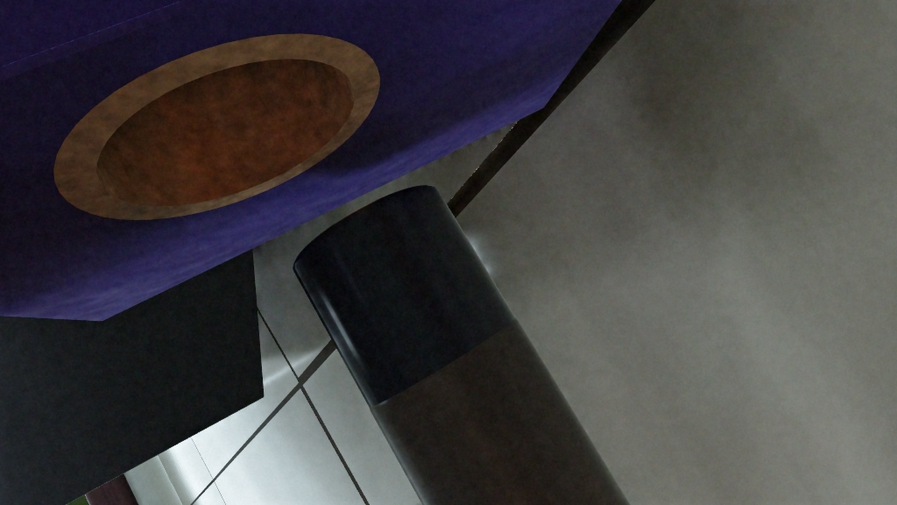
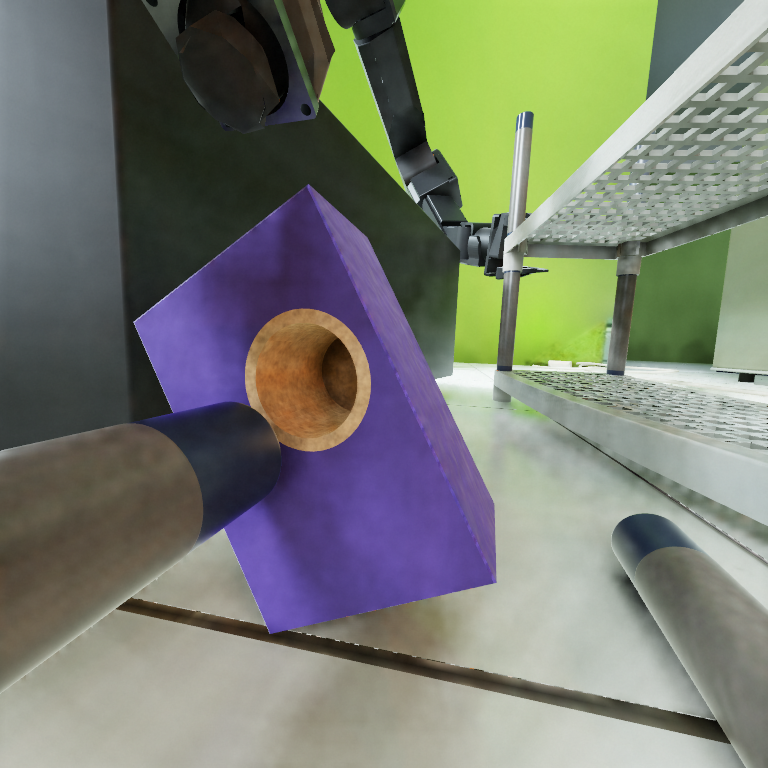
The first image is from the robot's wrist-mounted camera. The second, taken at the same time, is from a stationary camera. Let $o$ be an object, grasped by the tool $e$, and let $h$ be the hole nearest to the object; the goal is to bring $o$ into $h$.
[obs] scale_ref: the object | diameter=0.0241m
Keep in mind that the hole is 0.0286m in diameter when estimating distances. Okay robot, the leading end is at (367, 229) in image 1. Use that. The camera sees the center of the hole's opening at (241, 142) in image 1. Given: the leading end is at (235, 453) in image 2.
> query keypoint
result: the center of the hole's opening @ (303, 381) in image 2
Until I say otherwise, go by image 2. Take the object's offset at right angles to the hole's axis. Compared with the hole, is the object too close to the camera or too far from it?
Too far
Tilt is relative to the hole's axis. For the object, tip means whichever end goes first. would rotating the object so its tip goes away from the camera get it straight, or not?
no
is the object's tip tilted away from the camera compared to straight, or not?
yes
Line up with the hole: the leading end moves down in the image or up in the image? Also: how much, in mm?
up, 12 mm
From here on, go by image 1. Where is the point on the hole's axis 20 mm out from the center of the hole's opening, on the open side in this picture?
(321, 297)
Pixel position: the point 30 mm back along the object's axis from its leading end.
(472, 410)
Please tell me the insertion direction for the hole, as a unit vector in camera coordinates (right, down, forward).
[-0.48, -0.87, 0.08]
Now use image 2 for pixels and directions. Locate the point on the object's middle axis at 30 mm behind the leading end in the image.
(85, 521)
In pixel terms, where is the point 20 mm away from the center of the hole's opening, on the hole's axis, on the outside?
(246, 391)
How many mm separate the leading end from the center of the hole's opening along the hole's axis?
12 mm
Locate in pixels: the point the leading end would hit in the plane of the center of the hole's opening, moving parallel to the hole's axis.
(270, 439)
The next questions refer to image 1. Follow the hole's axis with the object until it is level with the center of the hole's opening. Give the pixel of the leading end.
(328, 158)
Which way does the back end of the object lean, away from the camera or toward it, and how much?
Toward the camera, 3 degrees.
